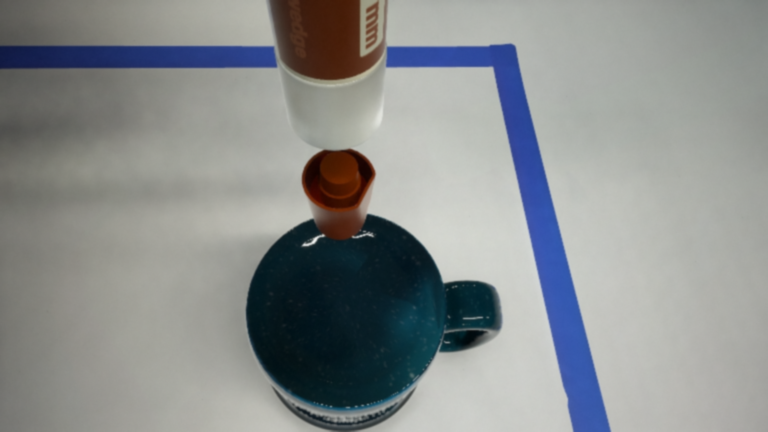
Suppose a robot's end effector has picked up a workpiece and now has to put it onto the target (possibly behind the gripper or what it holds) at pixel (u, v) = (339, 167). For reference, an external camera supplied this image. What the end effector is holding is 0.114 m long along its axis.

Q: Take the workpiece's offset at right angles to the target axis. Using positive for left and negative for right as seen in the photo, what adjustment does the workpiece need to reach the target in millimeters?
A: -1 mm

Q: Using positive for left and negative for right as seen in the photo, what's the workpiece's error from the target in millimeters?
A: +1 mm

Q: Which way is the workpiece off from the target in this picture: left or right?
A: left

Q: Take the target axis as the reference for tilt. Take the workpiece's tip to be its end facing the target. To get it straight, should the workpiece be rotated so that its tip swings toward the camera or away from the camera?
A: Away from the camera

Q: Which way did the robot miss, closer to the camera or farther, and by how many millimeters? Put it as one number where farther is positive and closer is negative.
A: -4 mm

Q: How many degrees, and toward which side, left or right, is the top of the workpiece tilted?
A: 2 degrees, left

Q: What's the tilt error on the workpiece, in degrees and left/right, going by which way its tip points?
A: 2° right

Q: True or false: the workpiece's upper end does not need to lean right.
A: false
